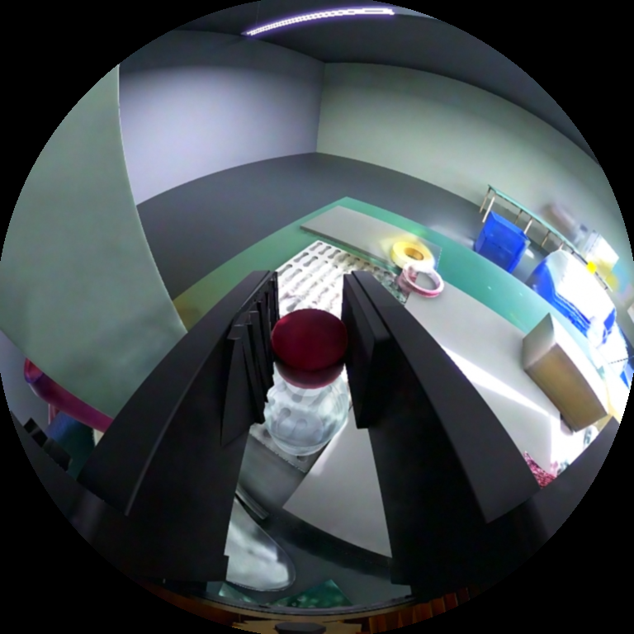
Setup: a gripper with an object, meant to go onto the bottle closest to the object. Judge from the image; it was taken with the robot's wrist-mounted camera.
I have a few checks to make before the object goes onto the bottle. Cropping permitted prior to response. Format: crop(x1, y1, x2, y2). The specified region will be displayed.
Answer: crop(230, 300, 360, 430)
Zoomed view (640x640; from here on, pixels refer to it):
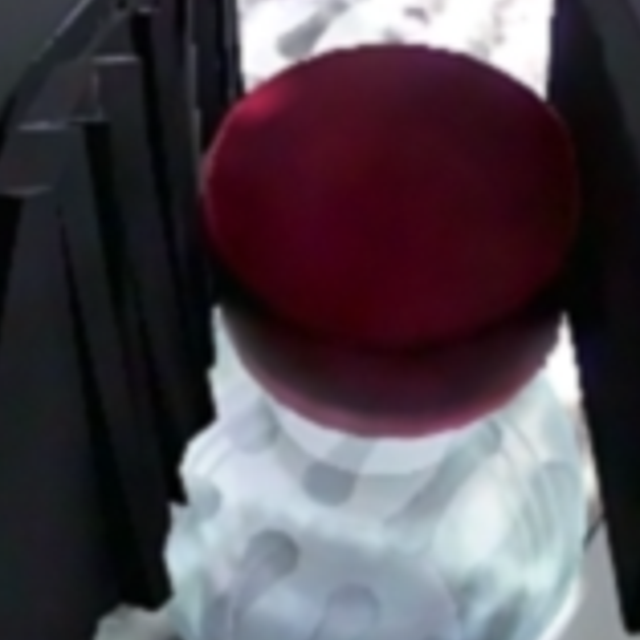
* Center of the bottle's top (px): [378, 369]
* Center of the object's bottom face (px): [392, 288]
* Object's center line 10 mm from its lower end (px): [392, 210]
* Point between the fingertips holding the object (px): [394, 36]
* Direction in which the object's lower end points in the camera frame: [-0.02, 0.67, 0.74]
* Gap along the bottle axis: 26 mm
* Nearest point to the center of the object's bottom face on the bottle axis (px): [395, 226]
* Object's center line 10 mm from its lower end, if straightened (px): [401, 214]
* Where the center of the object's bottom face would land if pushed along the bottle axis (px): [376, 421]
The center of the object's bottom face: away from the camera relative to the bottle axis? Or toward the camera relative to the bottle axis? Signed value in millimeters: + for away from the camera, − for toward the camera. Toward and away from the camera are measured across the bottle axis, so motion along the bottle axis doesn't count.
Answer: -6
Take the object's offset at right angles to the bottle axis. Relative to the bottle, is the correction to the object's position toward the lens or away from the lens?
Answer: Away from the lens
